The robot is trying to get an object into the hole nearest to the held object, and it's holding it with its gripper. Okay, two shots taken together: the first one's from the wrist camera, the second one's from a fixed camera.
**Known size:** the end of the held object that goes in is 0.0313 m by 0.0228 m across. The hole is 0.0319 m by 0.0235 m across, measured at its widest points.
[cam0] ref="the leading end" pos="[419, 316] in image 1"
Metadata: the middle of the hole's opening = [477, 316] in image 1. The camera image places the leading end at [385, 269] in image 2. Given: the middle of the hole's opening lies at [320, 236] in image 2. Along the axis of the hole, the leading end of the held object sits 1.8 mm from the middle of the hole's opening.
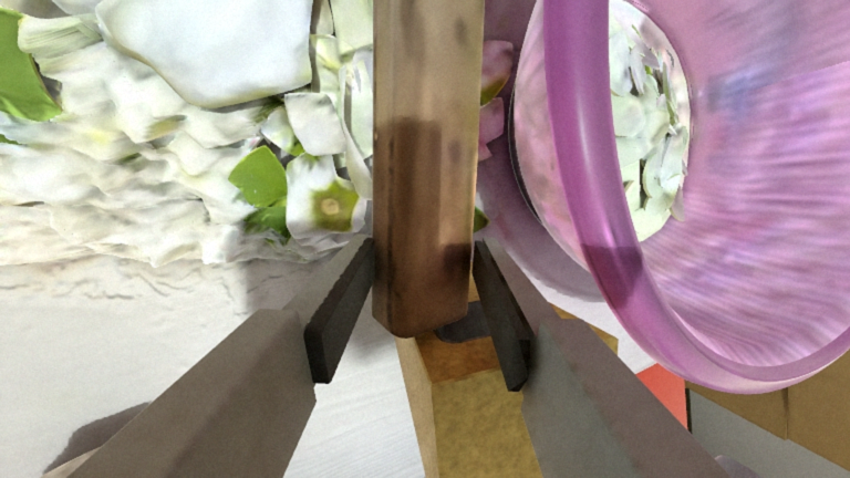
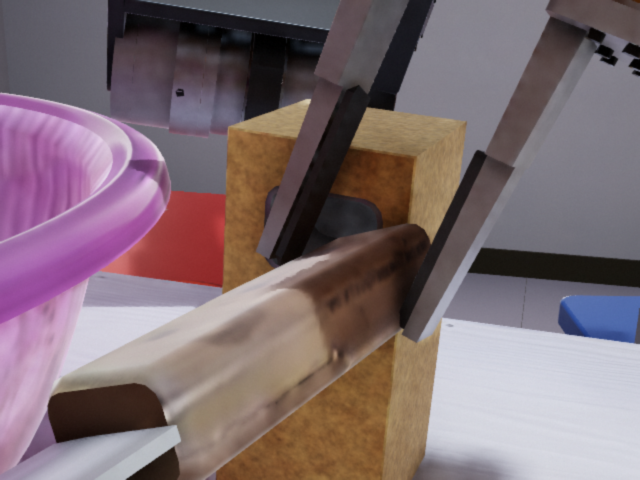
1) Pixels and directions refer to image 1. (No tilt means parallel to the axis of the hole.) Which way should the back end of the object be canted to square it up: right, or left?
It should be canted left.
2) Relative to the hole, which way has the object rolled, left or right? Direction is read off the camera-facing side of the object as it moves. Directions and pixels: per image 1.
right
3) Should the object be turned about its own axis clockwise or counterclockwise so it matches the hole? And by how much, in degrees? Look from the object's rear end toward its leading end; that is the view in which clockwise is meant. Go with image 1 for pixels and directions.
clockwise, 23°
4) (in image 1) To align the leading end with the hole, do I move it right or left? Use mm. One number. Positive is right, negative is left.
+20.7
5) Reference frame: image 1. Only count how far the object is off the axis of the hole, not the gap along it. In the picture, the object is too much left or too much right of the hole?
Too much left
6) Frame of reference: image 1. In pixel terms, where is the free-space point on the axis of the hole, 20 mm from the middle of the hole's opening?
[474, 262]
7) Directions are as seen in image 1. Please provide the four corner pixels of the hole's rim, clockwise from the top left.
[426, 311], [500, 297], [538, 323], [445, 343]
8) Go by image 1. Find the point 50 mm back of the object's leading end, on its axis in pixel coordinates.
[424, 173]
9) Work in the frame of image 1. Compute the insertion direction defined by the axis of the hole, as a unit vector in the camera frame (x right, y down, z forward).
[0.09, 0.98, 0.16]
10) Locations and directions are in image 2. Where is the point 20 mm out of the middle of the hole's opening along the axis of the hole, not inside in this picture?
[291, 257]
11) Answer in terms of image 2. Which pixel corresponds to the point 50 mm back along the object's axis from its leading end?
[292, 327]
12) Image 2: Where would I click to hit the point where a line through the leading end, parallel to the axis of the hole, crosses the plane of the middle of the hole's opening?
[387, 267]
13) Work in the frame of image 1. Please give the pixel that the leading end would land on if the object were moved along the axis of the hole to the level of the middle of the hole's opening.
[420, 321]
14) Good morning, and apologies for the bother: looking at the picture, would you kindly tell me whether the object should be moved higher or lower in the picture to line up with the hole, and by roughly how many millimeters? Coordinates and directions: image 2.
Higher, by 6.7 mm
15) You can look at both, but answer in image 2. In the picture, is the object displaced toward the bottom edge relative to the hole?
Yes
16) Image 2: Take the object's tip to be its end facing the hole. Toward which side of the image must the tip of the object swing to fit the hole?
Left
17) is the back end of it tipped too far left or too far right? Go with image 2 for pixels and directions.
left
